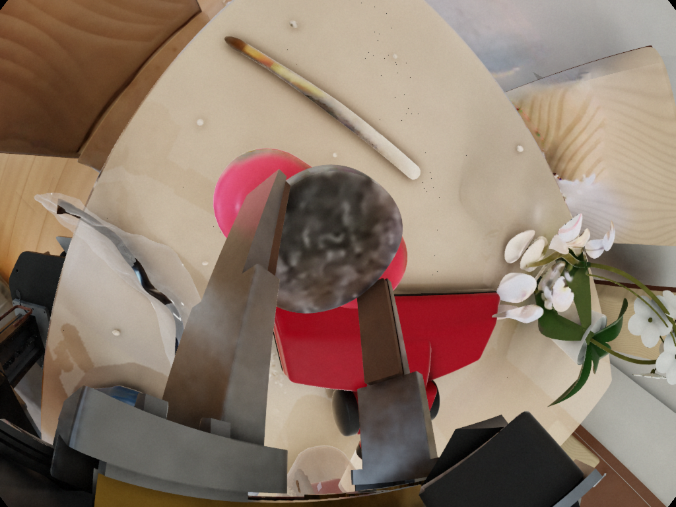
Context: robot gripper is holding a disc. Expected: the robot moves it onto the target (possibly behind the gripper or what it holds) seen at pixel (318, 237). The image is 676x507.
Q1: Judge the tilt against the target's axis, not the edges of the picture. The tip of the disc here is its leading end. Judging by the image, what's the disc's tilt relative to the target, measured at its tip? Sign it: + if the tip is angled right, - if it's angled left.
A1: -5°

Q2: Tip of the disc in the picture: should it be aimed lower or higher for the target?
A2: lower

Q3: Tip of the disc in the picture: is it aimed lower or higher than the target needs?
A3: higher
